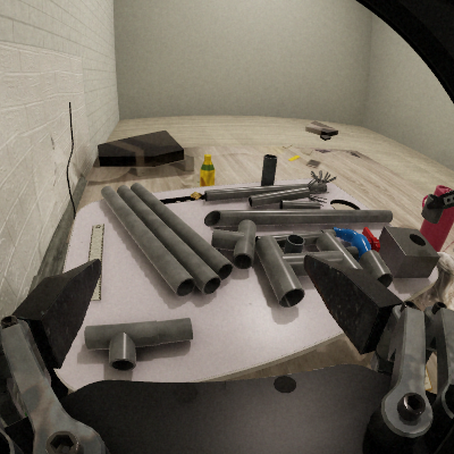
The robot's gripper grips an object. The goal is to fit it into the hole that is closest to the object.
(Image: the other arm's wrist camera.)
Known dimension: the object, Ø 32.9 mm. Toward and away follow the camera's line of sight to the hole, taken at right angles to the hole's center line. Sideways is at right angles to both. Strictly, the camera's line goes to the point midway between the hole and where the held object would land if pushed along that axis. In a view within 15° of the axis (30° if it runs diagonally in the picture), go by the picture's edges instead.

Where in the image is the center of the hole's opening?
(417, 239)
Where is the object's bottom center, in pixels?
(429, 218)
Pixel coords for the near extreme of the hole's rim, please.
(415, 243)
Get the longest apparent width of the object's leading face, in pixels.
20
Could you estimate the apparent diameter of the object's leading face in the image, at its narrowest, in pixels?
7
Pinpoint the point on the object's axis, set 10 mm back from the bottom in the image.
(432, 212)
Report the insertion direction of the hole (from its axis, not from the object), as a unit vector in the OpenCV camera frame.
[0.01, 0.83, 0.55]
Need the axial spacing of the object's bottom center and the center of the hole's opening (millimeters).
45.3
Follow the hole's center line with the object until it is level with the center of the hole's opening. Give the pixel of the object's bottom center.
(418, 242)
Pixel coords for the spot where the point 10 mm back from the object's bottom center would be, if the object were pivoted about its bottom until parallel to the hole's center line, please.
(431, 212)
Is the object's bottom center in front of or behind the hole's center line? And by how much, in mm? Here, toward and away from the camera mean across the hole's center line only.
Unclear from this view: somewhere between 18.0 mm in front and 2.0 mm behind. I'd look again from closer, or from another side.
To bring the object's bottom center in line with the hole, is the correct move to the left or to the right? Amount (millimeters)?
4.2 mm left
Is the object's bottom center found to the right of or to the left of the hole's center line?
right
